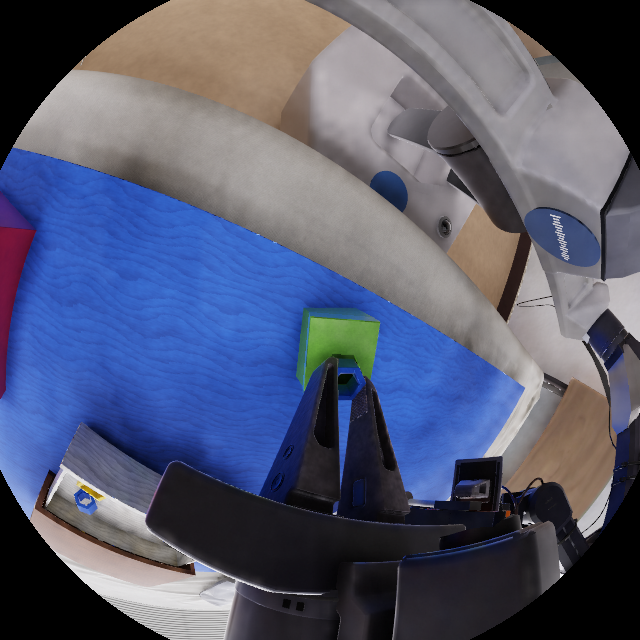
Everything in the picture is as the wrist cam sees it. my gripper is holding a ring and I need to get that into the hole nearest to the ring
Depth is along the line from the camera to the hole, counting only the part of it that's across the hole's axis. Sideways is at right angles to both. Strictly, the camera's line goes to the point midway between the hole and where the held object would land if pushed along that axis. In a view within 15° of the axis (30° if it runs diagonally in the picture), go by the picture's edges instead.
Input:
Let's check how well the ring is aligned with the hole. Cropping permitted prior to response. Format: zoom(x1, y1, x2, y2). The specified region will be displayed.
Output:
zoom(290, 320, 390, 420)
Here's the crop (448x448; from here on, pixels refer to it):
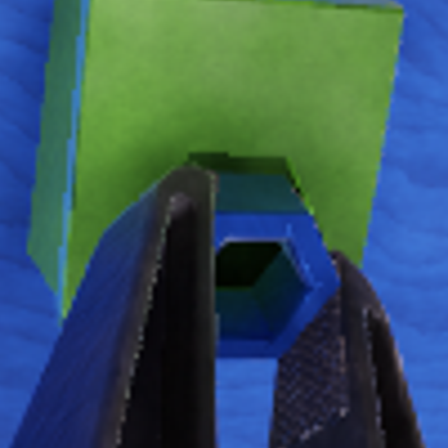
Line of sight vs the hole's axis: 27°
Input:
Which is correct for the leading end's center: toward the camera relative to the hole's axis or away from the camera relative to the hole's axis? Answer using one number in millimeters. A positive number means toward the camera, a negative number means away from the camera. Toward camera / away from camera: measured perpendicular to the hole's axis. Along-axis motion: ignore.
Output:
0
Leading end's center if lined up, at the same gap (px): [232, 242]
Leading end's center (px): [228, 244]
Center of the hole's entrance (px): [230, 235]
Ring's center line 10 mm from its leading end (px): [247, 282]
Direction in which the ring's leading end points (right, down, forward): [-0.15, -0.24, 0.96]
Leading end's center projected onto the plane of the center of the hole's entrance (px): [225, 237]
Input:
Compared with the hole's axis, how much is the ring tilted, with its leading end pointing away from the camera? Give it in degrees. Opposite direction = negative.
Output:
-3
